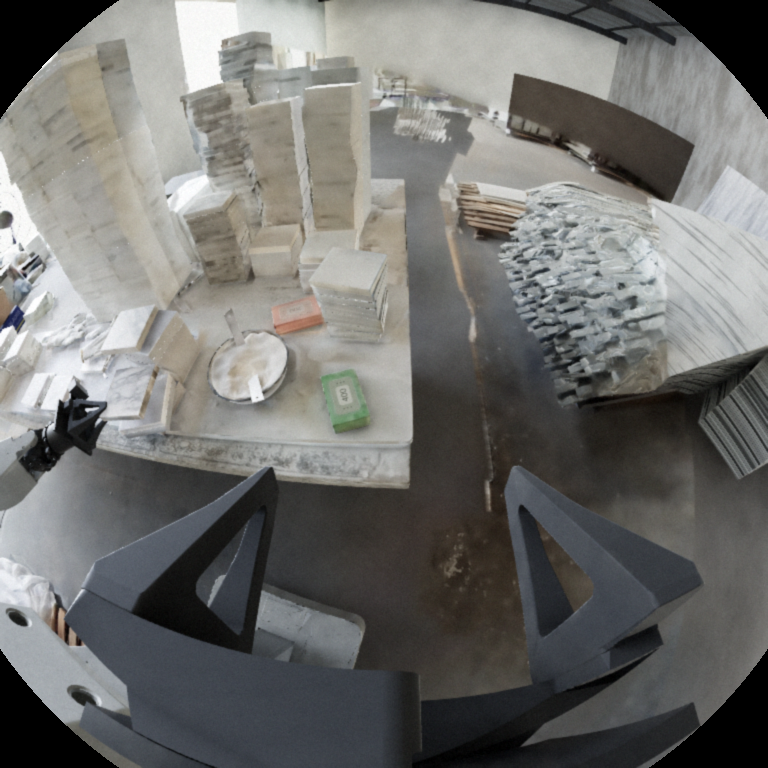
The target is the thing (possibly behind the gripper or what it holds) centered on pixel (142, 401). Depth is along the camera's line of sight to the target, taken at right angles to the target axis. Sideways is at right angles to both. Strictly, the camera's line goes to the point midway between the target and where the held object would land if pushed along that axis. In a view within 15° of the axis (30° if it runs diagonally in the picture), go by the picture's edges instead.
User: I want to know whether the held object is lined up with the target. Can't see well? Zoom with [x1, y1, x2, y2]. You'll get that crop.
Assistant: [100, 370, 210, 480]
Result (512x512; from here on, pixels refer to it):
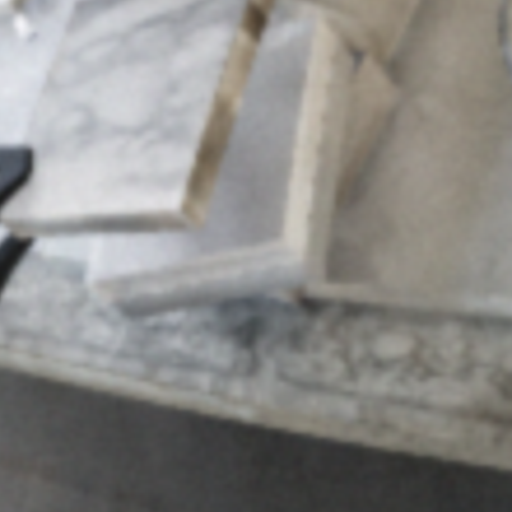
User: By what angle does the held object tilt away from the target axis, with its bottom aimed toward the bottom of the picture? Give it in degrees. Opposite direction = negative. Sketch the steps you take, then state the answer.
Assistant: Bottom at (143, 115)
10 mm back along its center line: (128, 100)
If it were straight, that would be at (128, 101)
The difference has a component of 0.0 px toward the top of the picture
At about 2.65 px/mm, that's 0.0 / 2.65 = 0.0 mm
Its top leans asin(0.0 / 10) = 0° that way
Final answer: 0
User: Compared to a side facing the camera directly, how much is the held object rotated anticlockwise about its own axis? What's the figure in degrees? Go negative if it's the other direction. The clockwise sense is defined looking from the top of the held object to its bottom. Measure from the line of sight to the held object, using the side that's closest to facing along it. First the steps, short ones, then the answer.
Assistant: Across its bottom, its midline runs from (104, 235) to (182, 6)
Square to the camera, that would run from (63, 218) to (225, 16)
So it's rolled about 32° anticlockwise
Final answer: 32
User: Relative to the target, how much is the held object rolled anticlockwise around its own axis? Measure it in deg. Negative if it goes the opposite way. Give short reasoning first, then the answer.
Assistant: Across its bottom, its midline runs from (104, 235) to (182, 6)
Matched to the target, that would run from (120, 232) to (167, 9)
So it's rolled about 10° clockwise
Final answer: -10
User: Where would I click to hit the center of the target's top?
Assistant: (198, 147)
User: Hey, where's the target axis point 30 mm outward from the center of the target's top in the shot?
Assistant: (154, 105)
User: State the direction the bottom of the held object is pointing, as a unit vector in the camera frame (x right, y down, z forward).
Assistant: [0.01, 0.56, 0.83]
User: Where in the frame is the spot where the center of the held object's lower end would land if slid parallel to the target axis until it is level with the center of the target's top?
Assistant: (181, 153)
